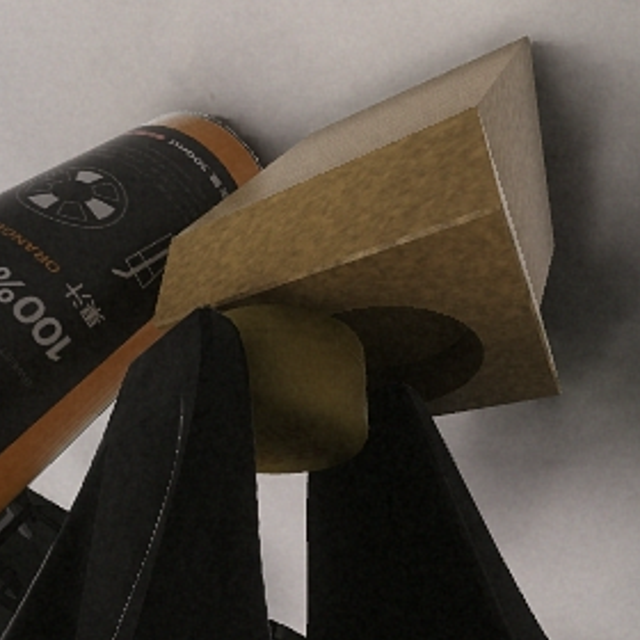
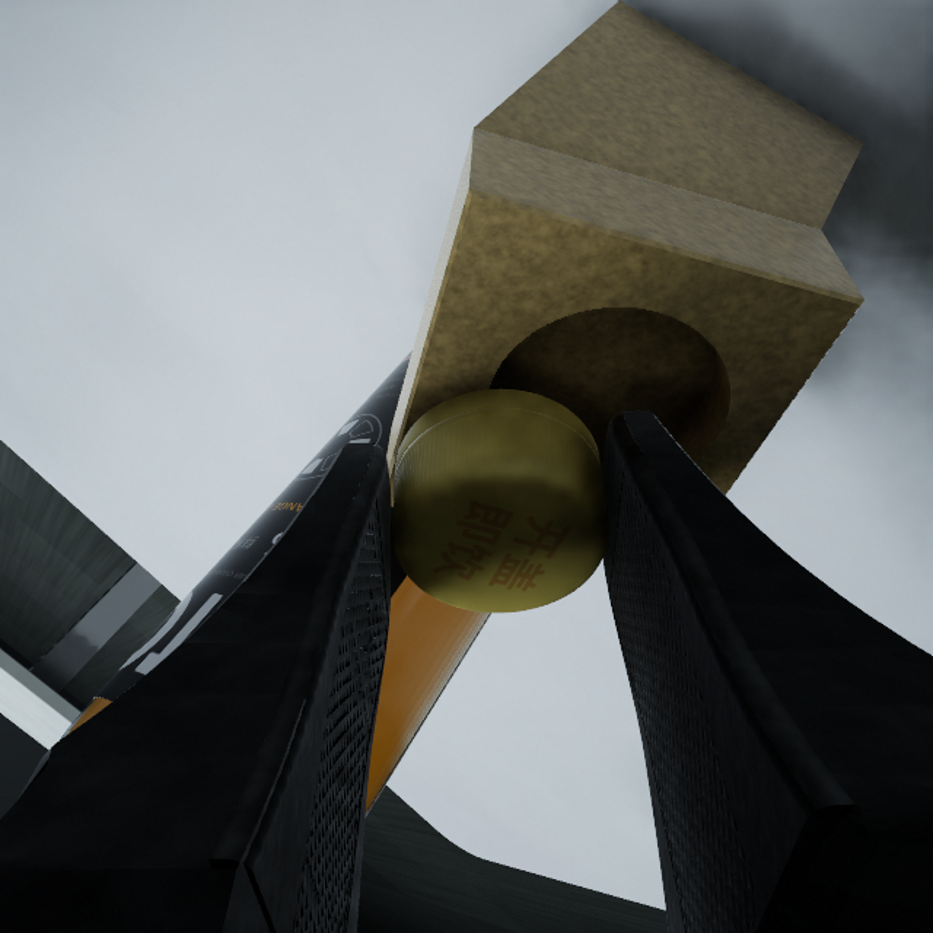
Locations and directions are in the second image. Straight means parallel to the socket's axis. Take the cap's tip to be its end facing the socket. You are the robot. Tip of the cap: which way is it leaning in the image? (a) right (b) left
b
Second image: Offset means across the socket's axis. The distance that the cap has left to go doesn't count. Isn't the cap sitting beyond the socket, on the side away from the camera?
Yes
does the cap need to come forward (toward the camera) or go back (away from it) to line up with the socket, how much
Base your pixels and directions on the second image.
forward, 9.4 mm
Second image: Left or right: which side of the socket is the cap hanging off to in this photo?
left
